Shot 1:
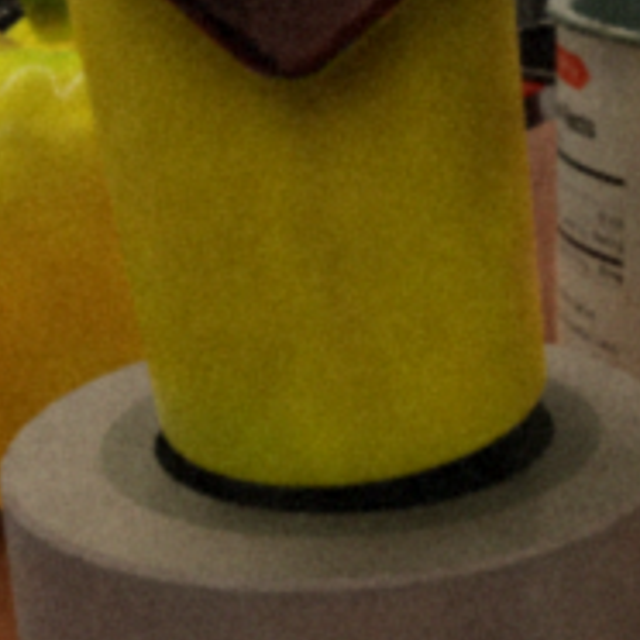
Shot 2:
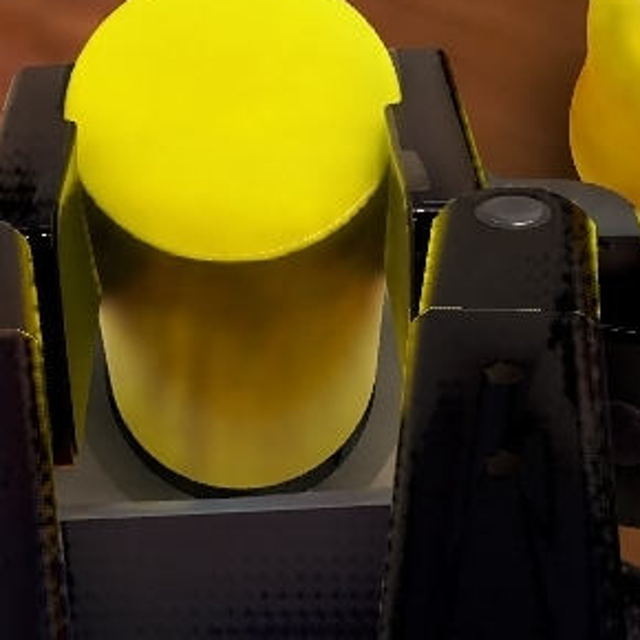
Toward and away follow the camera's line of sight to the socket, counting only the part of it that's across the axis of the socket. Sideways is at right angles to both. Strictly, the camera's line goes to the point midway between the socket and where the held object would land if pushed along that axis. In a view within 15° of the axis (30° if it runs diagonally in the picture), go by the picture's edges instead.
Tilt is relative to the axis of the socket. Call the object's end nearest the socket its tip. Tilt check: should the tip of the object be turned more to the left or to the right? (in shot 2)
left
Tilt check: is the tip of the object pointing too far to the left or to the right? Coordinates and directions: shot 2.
right
